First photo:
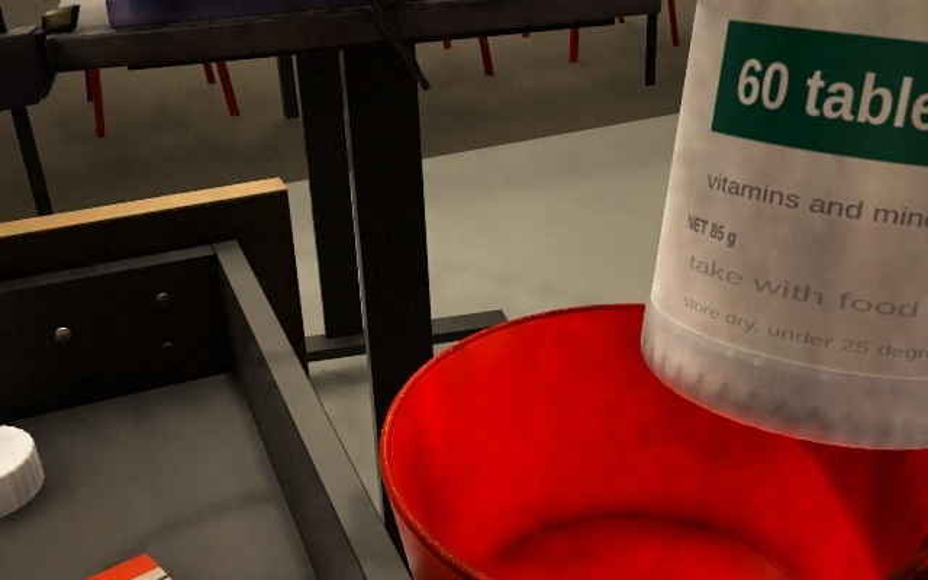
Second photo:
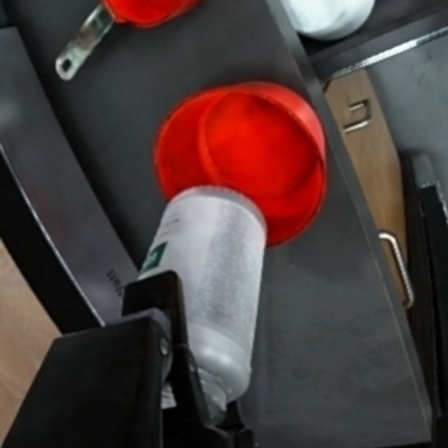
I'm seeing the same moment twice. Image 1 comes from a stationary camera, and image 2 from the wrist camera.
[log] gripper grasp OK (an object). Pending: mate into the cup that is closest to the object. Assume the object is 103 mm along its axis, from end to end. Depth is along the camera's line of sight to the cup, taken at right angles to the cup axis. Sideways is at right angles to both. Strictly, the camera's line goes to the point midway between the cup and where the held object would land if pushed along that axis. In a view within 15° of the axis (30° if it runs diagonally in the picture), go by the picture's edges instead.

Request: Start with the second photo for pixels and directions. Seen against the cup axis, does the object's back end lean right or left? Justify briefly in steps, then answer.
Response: Leading end at (215, 223)
50 mm back along its center line: (196, 298)
If it were straight, that would be at (171, 282)
The difference has a component of 29.6 px right
At about 2.36 px/mm, that's 29.6 / 2.36 = 12.5 mm
Its back end leans asin(12.5 / 50) = 14° that way, so its leading end points left
So: right
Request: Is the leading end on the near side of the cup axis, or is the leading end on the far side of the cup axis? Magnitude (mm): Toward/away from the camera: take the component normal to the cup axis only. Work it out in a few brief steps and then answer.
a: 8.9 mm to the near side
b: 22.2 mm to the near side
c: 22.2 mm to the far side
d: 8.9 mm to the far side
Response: The second photo: leading end at (215, 223), cup at (233, 175)
The first photo: leading end at (805, 389), cup at (654, 435)
Let g be the gap along the axis, d the offset away from the second photo's camera, and s the offset to the right in the second photo
s ≈ 7.5 mm
In the second photo it looks 25.2 mm out along the axis: 0.53 g + 0.85 d - 0.03 s = 25.2
In the first photo it looks 8.3 mm out along the axis: 0.83 g - 0.26 d + 0.5 s = 8.3
Solving: g = 12.4 mm, d = 22.2 mm
So: c
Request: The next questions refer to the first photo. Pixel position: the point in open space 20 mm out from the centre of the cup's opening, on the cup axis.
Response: (657, 331)
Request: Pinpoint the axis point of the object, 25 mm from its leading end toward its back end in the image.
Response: (836, 234)
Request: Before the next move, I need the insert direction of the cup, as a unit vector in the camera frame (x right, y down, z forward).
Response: [0.05, 0.89, 0.45]
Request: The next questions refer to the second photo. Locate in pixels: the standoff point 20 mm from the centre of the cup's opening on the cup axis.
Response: (219, 193)
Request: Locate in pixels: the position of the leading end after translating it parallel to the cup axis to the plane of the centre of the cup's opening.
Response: (224, 211)
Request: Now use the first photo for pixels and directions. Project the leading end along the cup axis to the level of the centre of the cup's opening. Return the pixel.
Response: (798, 455)
